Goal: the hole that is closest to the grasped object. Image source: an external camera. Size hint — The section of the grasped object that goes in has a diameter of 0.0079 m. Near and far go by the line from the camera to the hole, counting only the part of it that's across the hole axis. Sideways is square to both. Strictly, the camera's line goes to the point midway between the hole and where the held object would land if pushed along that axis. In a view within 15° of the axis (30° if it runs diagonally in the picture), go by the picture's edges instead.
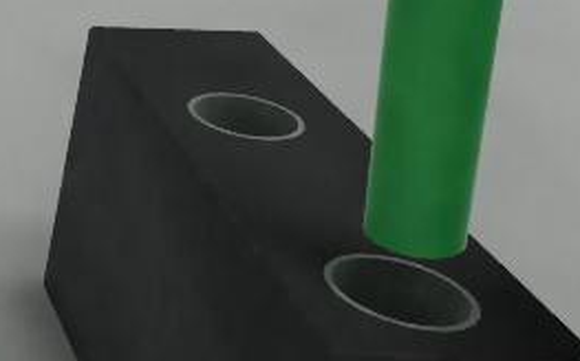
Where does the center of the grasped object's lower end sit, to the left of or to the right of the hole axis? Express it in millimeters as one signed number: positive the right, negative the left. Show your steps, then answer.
Bottom at (413, 234), hole at (400, 290)
Gap along the axis ≈ 6.0 mm
Pushed straight in, it lands at (396, 290)
Its miss has a component of 4.4 px to the left
Scale that way ≈ 13.56 px/mm
Offset = 4.4 / 13.56 = 0.3 mm
Answer: -0.3

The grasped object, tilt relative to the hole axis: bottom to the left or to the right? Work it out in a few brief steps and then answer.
Bottom at (413, 234)
20 mm back along its center line: (440, 33)
If it were straight, that would be at (477, 34)
The difference has a component of 35.2 px to the left
At about 14.8 px/mm, that's 35.2 / 14.8 = 2.4 mm
Its rear end leans asin(2.4 / 20) = 7° that way, so its bottom points to the right
Answer: Right

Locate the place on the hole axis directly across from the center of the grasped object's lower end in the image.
(418, 235)
